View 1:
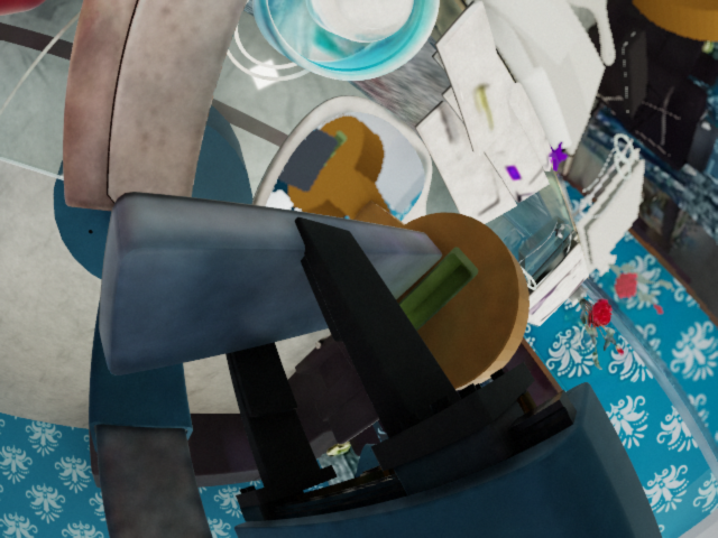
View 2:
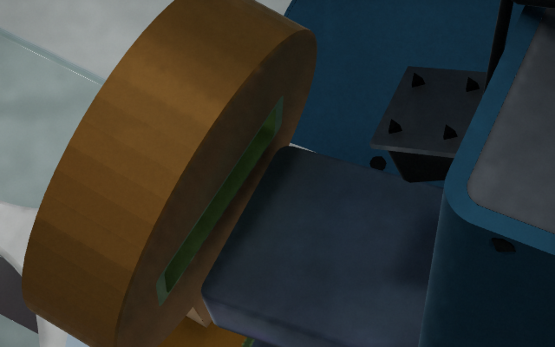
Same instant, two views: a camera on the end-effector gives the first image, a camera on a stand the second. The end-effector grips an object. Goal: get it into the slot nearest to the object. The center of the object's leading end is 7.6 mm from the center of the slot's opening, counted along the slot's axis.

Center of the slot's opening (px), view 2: (221, 200)
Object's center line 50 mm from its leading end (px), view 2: (381, 273)
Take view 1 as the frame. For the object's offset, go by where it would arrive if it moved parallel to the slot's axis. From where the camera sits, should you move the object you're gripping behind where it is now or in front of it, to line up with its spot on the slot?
In front
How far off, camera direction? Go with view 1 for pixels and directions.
20 mm too far from the camera.
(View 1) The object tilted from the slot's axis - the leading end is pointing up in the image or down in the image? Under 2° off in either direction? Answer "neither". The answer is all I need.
Up
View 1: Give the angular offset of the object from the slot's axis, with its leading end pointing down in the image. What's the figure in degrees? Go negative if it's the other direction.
-14
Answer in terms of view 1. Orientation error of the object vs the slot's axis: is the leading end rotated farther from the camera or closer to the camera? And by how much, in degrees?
Farther, 12°
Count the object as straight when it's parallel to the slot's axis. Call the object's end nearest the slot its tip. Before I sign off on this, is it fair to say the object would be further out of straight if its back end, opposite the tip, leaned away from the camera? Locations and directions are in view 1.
No
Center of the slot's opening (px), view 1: (426, 298)
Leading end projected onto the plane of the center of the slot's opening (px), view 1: (408, 278)
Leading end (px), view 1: (402, 275)
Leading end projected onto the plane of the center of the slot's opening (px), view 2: (225, 220)
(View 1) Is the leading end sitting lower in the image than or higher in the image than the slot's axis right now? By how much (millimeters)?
Higher, 8 mm
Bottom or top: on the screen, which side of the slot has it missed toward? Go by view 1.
top
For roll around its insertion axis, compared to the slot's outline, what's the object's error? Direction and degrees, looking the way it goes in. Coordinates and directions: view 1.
Clockwise 5°
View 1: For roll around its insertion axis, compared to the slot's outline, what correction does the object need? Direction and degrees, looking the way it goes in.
Counterclockwise 5°
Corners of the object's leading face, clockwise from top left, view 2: (277, 144), (289, 177), (210, 321), (195, 291)
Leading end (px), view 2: (244, 231)
